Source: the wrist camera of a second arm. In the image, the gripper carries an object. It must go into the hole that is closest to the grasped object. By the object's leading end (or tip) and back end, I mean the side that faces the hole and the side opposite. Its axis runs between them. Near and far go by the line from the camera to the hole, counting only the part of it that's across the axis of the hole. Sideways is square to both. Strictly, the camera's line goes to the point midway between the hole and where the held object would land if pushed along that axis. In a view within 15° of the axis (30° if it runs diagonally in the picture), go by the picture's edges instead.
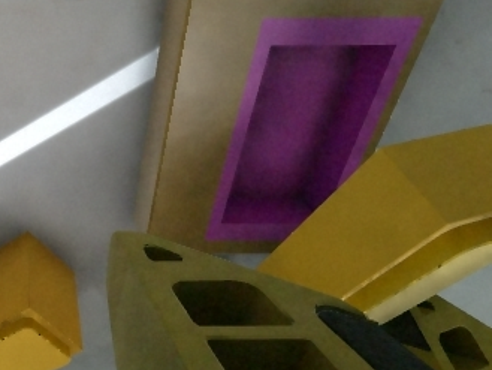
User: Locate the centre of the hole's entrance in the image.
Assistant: [298, 144]

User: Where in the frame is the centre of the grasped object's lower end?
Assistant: [350, 211]

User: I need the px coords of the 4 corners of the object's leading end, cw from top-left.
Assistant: [246, 276], [380, 146], [490, 123], [331, 253]

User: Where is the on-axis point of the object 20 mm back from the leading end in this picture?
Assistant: [404, 280]

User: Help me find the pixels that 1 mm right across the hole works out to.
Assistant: 3.5

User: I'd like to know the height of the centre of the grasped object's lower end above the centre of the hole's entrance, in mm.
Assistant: 30.9 mm

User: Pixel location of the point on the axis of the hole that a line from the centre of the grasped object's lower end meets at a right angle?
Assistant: [349, 210]

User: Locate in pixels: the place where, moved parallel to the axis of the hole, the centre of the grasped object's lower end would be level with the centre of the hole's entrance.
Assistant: [299, 145]

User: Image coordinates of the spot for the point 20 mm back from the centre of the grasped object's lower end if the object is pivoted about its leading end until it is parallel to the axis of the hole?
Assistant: [395, 268]

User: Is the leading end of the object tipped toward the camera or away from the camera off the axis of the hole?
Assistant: toward

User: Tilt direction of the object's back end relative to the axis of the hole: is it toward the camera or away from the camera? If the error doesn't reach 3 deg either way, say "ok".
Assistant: away

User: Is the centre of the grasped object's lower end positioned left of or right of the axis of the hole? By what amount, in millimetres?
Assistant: right, 0.1 mm

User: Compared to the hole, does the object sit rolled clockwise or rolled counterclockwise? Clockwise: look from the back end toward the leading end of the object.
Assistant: clockwise

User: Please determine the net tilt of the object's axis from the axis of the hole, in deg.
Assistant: 25 deg
